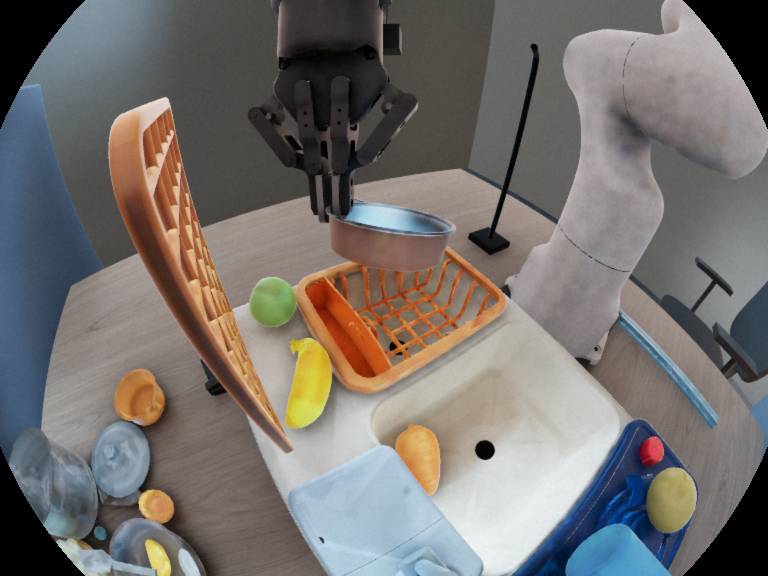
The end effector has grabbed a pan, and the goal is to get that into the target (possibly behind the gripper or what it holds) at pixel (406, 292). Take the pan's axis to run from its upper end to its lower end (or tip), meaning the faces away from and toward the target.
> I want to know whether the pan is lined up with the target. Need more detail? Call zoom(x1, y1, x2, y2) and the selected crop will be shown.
zoom(200, 130, 580, 510)
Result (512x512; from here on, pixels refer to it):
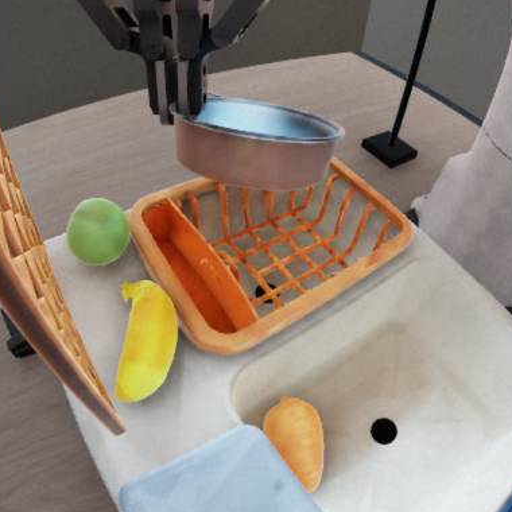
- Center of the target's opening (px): [278, 219]
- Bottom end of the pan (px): [250, 163]
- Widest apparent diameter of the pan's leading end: 148 px
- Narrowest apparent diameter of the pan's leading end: 46 px
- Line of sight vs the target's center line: 46°
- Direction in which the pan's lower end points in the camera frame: [-0.14, 0.90, 0.42]
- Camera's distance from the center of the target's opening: 23.3 cm
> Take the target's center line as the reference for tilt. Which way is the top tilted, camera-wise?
Away from the camera.
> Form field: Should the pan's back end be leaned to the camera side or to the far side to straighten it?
The back end should be leaned 19° to the camera side.
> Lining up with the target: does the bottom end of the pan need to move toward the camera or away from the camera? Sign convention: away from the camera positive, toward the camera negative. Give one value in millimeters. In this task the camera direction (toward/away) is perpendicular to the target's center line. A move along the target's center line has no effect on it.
-13.3
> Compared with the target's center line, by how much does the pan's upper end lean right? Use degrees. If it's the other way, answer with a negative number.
3
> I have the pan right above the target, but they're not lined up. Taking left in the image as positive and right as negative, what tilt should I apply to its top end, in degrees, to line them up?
3°
